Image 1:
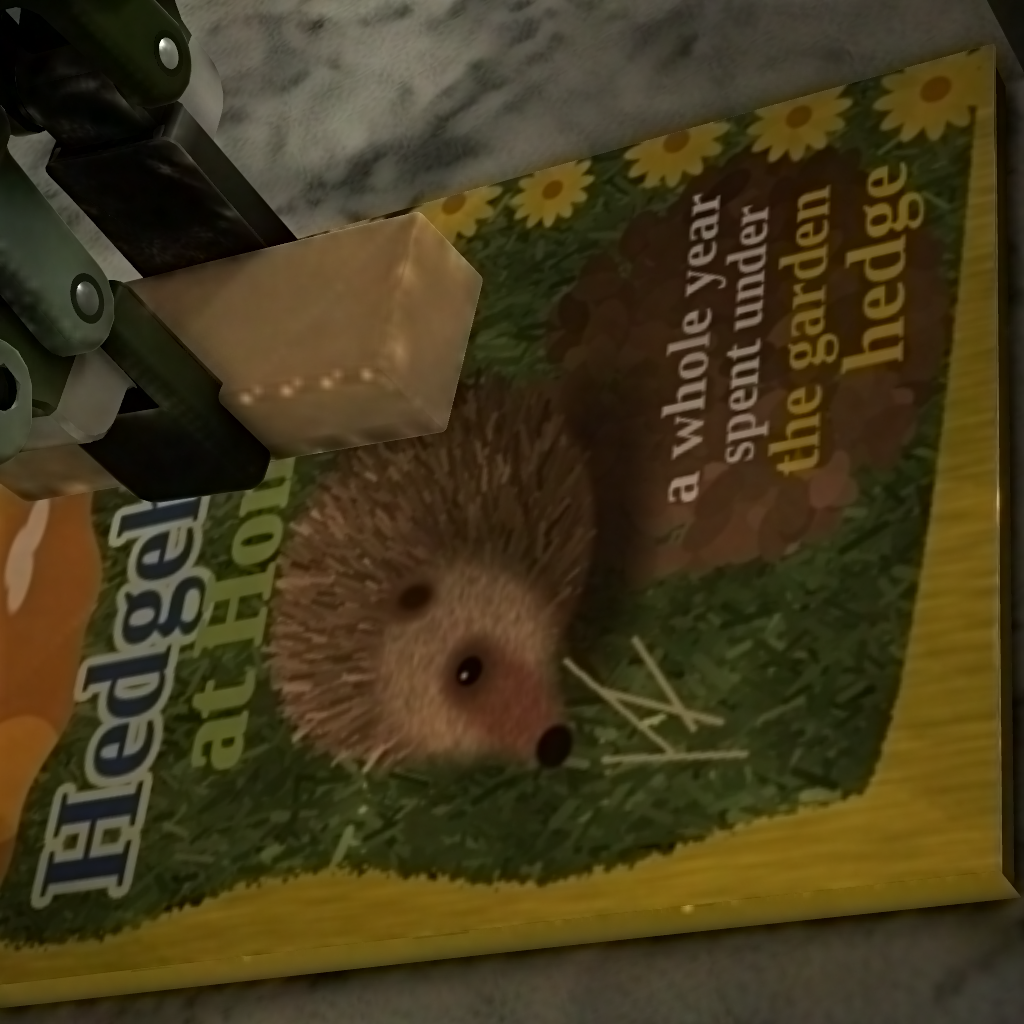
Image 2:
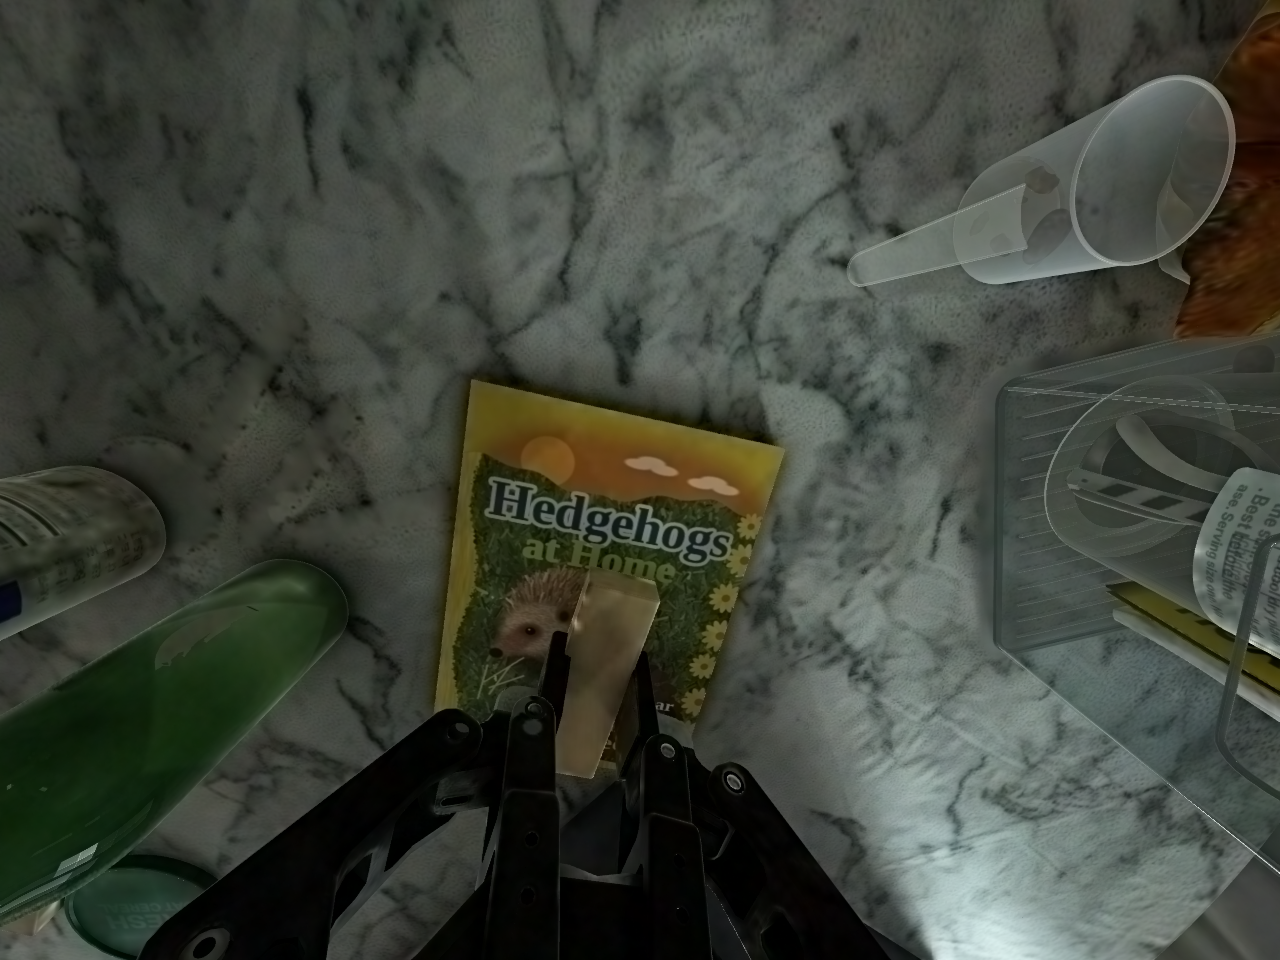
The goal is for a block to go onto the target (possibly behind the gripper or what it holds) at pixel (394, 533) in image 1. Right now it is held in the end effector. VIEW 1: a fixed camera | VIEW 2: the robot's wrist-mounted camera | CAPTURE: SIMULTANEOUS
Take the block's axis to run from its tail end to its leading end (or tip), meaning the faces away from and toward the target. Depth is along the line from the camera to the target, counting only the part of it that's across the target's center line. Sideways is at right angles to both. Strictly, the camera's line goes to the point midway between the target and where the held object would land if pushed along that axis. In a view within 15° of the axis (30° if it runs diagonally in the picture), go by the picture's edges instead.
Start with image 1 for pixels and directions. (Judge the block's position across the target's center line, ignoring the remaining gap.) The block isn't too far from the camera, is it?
Yes, it is.
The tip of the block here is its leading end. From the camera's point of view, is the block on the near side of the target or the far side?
The far side.
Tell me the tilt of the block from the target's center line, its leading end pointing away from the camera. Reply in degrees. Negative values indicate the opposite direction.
-4
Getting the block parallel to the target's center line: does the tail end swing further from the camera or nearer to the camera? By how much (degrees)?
nearer, 4°
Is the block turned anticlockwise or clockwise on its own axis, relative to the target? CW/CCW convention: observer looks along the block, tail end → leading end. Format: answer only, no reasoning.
clockwise
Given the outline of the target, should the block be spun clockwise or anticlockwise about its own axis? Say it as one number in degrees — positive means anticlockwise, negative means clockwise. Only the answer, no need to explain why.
+7
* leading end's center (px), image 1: (246, 397)
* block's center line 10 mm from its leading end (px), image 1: (201, 356)
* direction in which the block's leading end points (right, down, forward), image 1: [0.53, 0.51, 0.68]
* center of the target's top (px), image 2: (591, 611)
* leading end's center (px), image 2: (592, 659)
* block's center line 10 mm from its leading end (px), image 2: (591, 677)
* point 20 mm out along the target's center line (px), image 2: (588, 639)
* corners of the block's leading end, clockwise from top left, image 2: (590, 562), (655, 580), (593, 746), (532, 733)
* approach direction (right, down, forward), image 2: [-0.05, -0.29, 0.96]
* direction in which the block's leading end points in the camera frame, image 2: [-0.09, -0.23, 0.97]
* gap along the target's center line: 0.036 m
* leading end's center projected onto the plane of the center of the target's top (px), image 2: (596, 606)
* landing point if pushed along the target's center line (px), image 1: (379, 527)
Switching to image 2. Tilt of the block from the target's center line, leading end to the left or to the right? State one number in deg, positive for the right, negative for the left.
-2
